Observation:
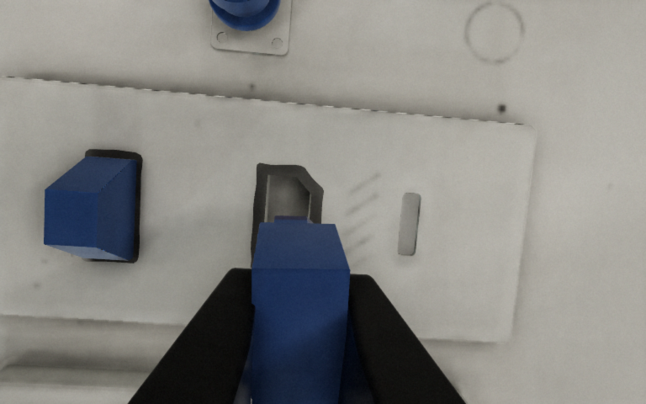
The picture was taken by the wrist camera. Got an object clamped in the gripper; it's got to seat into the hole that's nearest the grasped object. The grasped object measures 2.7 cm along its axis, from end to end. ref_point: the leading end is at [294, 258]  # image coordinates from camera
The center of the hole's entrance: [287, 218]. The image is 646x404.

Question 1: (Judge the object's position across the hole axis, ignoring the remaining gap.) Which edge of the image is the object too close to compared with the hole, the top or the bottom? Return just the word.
bottom
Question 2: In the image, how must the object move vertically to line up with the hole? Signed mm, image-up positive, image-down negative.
+6 mm
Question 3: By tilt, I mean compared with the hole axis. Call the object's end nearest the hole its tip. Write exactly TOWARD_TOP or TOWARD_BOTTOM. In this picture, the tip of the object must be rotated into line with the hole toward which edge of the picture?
TOWARD_BOTTOM
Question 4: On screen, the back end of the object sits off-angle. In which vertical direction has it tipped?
Down
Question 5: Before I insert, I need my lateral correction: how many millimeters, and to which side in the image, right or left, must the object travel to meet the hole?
2 mm, left
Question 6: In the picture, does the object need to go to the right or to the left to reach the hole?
It needs to go to the left.
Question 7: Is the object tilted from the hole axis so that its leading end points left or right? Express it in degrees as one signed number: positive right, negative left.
-1
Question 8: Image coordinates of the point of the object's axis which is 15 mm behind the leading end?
[296, 298]
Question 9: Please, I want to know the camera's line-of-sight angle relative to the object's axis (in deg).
24°
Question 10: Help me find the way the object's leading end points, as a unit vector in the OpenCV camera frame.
[-0.08, -0.28, 0.96]
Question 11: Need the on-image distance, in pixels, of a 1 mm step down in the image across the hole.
4.5
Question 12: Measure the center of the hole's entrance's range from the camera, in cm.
9.4 cm
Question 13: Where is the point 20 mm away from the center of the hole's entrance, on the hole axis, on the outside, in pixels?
[284, 233]
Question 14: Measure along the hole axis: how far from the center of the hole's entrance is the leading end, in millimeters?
Can't tell exactly when looking along the axis: about 9 to 20 mm. A side view would help.
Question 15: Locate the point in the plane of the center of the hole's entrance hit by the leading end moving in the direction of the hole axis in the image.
[295, 243]
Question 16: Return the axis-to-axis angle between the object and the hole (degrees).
11°
